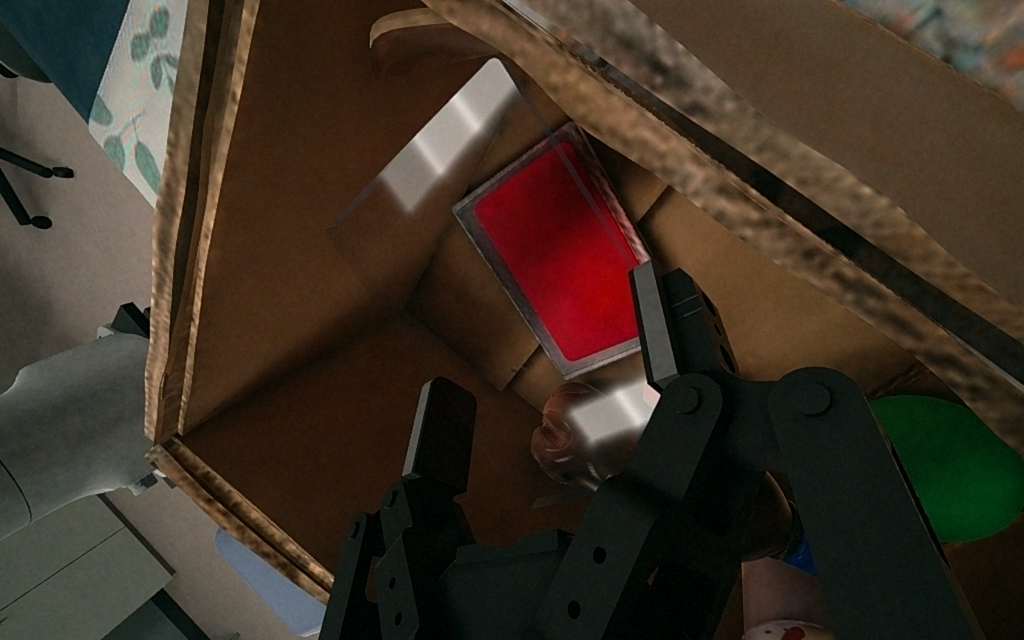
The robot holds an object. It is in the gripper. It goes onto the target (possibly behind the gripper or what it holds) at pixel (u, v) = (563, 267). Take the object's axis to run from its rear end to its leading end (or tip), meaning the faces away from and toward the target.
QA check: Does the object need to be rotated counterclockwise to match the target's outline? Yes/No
No
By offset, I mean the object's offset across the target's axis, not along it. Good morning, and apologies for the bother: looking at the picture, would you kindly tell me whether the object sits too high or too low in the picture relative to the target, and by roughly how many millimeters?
Too high, by 7.9 mm
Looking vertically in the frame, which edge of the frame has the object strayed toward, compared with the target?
The top edge
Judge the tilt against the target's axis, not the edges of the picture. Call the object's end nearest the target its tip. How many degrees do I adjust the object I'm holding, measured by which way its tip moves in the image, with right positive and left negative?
-4°
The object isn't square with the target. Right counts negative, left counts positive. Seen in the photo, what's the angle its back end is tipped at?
4°
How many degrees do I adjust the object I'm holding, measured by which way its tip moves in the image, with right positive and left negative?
-4°
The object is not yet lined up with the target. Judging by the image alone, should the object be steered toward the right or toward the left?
Toward the left
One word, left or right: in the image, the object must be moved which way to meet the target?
left
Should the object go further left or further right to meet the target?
left
